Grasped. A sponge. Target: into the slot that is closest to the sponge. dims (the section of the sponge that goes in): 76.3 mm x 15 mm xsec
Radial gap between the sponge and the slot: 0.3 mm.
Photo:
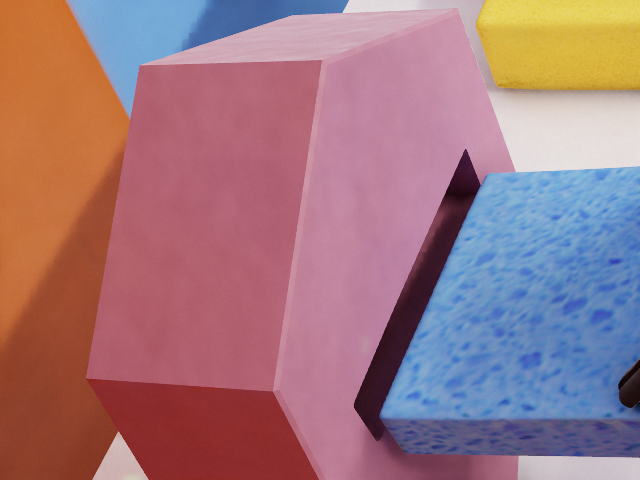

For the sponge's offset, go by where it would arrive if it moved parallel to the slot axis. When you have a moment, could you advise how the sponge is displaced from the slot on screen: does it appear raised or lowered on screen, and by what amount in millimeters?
Lowered, 4 mm
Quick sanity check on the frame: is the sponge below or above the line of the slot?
Below
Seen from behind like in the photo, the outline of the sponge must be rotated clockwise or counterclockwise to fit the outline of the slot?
counterclockwise
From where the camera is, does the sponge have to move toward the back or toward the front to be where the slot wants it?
front
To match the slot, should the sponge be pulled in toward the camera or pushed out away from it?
Pulled in
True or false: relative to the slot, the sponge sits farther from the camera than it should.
True
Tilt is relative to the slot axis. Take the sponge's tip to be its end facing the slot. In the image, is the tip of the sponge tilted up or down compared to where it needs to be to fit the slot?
down
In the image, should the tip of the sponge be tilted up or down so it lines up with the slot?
up
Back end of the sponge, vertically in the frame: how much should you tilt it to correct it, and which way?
3.1°, down
